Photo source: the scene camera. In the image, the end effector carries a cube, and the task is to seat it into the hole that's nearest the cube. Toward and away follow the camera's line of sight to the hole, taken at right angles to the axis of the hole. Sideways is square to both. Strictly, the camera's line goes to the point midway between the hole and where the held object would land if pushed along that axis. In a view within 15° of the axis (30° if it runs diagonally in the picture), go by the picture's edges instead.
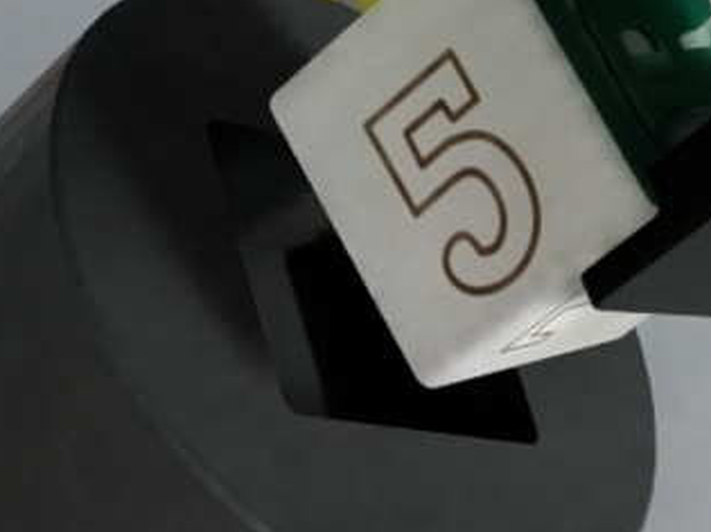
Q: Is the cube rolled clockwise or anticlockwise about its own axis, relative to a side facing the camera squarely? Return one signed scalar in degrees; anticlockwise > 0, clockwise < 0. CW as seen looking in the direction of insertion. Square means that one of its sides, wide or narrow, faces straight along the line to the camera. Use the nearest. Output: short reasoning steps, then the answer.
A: Across its leading end, its midline runs from [368, 83] to [525, 367]
Square to the camera, that would run from [341, 93] to [550, 353]
So it's rolled about 16° clockwise
Final answer: -16

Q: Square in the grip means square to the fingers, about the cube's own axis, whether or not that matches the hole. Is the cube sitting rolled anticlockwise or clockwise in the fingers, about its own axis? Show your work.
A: Across its leading end, its midline runs from [368, 83] to [525, 367]
Square in the fingers, that would run from [392, 82] to [501, 370]
So it's rolled about 13° anticlockwise
Final answer: Anticlockwise

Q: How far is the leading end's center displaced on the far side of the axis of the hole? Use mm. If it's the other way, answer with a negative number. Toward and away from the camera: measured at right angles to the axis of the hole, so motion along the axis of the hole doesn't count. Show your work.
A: Leading end at [445, 223], hole at [374, 283]
Gap along the axis ≈ 13.3 mm
Pushed straight in, it lands at [357, 298]
Its miss has a component of 22.4 px nearer to the camera
Scale that way ≈ 6.52 px/mm
Offset = 22.4 / 6.52 = 3.4 mm
Final answer: -3.4

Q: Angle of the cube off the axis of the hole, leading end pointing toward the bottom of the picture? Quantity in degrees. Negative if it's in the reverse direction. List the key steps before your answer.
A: Leading end at [445, 223]
30 mm back along its center line: [665, 47]
If it were straight, that would be at [662, 40]
The difference has a component of 6.9 px toward the bottom of the picture
At about 11.66 px/mm, that's 6.9 / 11.66 = 0.6 mm
Its tail end leans asin(0.6 / 30) = 1° that way, so its leading end points toward the top of the picture
Final answer: -1

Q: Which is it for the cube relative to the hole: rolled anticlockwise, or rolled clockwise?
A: Anticlockwise

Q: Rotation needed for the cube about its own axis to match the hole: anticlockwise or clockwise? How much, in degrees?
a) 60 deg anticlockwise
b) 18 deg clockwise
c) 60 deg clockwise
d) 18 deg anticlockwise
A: b

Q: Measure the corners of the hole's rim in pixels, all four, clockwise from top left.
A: [202, 117], [451, 166], [542, 445], [287, 415]

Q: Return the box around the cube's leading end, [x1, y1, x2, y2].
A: [259, 67, 621, 397]

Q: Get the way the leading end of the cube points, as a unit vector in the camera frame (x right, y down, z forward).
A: [-0.64, 0.51, 0.57]

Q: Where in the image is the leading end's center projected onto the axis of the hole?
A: [462, 209]
